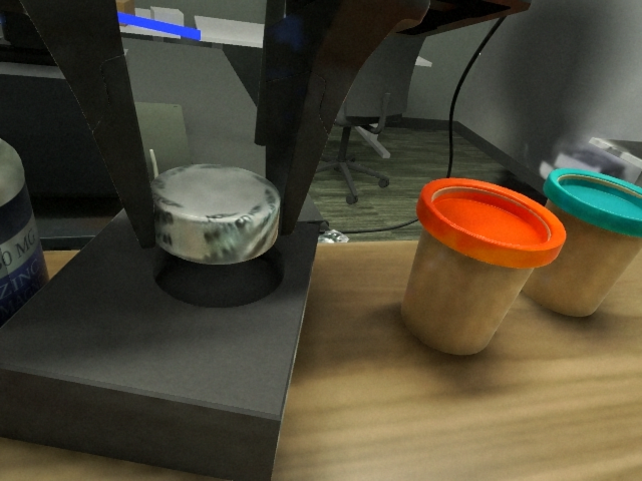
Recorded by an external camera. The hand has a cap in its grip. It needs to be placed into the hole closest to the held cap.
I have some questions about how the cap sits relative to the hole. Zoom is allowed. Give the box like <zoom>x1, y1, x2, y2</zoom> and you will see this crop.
<zoom>50, 80, 330, 360</zoom>
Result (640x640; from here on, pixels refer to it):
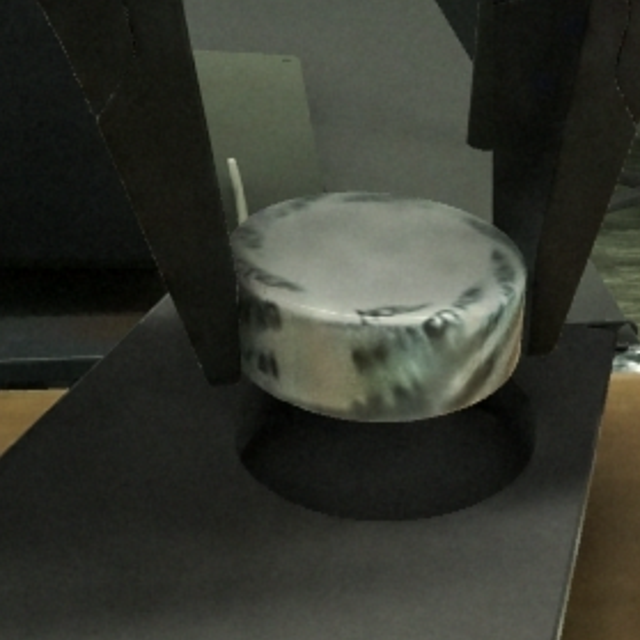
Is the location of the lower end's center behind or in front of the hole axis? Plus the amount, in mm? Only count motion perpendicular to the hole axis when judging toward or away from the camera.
Behind, 2.2 mm
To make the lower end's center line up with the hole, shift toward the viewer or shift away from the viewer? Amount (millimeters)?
Toward, 2.2 mm
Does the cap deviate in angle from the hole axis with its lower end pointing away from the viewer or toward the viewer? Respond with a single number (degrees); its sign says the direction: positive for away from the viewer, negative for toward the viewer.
-2
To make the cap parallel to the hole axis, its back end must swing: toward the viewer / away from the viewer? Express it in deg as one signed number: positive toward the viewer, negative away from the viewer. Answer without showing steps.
2
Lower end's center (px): (379,351)
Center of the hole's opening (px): (390,418)
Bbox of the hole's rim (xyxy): [231, 338, 537, 521]
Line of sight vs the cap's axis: 59 degrees
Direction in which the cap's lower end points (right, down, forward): [-0.16, 0.84, 0.51]
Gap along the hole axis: 10.3 mm
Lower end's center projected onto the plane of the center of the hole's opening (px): (377,409)
